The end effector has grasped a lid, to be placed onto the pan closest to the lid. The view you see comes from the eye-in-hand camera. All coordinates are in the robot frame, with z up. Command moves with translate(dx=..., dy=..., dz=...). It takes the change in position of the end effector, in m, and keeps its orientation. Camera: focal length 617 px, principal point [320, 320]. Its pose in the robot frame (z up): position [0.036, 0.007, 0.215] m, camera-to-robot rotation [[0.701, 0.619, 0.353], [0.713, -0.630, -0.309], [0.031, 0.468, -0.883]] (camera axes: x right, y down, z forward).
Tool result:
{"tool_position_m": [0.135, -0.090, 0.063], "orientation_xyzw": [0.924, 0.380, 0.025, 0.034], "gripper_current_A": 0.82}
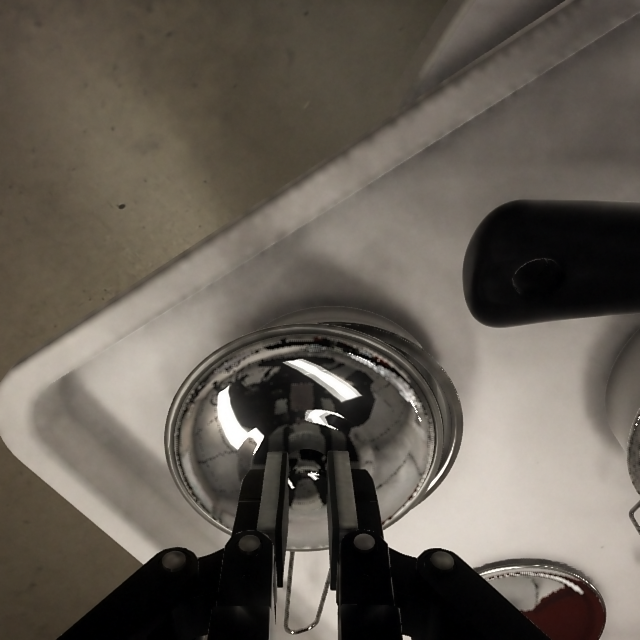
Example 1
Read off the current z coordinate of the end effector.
0.063 m
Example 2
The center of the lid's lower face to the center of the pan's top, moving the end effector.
translate(dx=0.014, dy=0.000, dz=-0.016)
